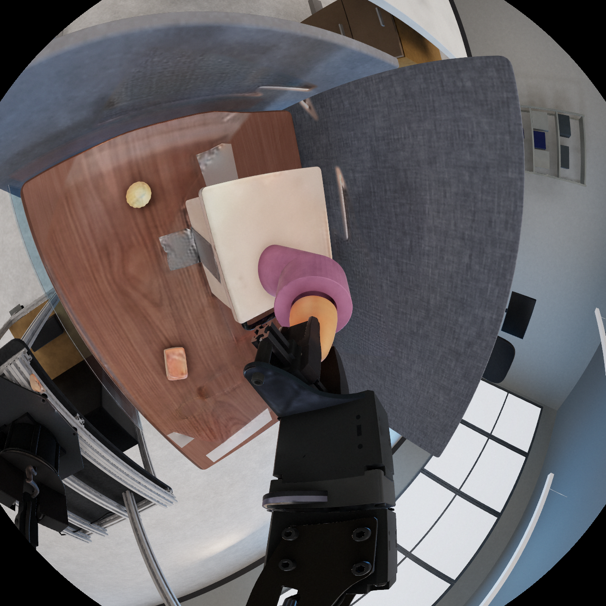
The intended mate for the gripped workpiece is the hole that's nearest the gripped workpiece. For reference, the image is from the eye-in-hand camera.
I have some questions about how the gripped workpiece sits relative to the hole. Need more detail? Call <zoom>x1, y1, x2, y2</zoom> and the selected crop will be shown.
<zoom>280, 260, 380, 360</zoom>
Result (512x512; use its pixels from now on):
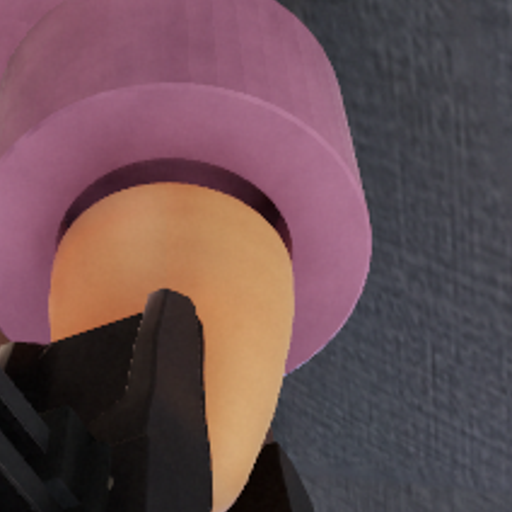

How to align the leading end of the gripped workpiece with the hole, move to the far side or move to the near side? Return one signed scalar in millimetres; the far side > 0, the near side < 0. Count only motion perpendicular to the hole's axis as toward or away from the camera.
2.3

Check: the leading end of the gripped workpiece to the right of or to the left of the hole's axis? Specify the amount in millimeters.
left, 0.2 mm
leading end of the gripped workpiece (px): [169, 281]
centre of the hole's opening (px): [170, 261]
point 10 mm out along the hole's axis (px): [171, 302]
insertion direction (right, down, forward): [0.03, -0.59, 0.81]
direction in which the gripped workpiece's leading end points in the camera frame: [0.04, -0.59, 0.81]
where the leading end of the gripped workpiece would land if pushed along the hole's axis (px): [169, 249]
